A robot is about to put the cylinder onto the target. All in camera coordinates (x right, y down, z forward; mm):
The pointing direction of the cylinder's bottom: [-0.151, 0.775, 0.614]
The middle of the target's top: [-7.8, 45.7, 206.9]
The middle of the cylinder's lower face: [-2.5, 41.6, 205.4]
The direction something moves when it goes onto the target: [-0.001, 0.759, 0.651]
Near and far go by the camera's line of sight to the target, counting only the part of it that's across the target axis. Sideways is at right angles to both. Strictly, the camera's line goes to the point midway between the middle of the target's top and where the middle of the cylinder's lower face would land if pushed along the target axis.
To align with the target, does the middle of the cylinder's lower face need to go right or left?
left
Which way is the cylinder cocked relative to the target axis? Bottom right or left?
left
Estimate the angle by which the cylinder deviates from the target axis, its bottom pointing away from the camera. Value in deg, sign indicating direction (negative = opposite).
-2
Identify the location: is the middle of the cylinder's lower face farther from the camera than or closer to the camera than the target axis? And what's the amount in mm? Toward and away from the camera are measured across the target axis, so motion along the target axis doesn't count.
1 mm farther
